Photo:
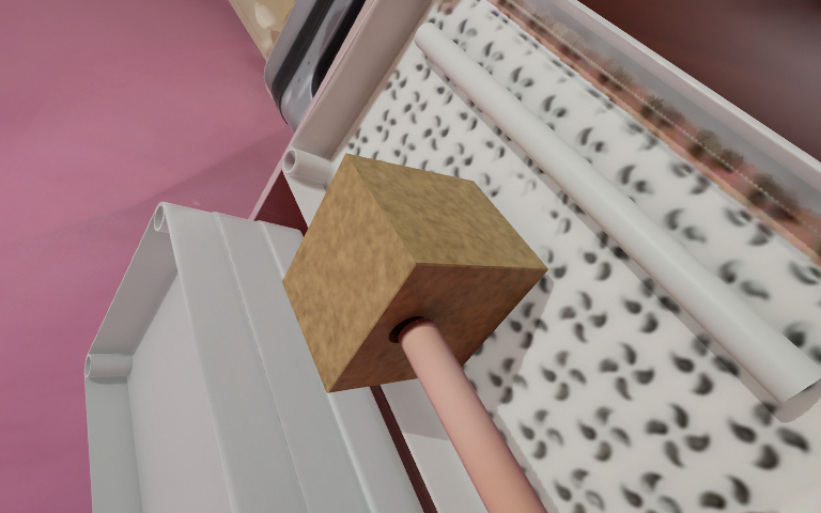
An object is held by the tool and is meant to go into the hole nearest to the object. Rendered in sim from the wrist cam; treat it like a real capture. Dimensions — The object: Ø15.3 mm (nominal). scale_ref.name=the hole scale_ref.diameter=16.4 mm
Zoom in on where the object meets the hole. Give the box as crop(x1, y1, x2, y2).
crop(310, 250, 510, 450)
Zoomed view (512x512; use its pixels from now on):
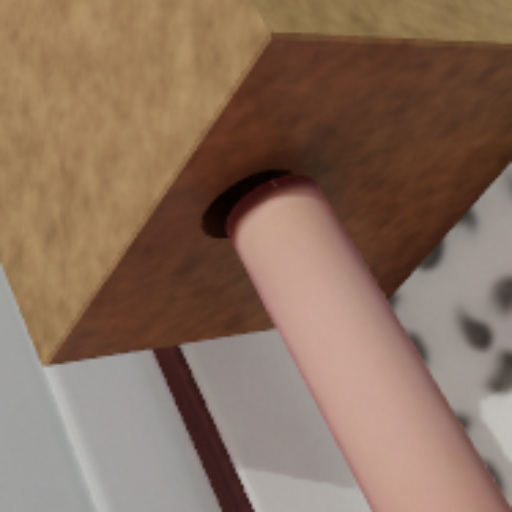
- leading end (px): (272, 209)
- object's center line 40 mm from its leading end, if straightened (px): (410, 449)
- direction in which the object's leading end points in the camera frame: [-0.42, -0.67, 0.62]
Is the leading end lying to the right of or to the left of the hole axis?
right
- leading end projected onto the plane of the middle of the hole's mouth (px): (265, 195)
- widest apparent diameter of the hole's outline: 109 px
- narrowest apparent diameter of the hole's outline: 50 px
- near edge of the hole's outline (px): (237, 181)
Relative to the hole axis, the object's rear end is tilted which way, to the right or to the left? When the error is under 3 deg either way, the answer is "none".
none
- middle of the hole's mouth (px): (250, 204)
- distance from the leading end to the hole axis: 2.6 mm
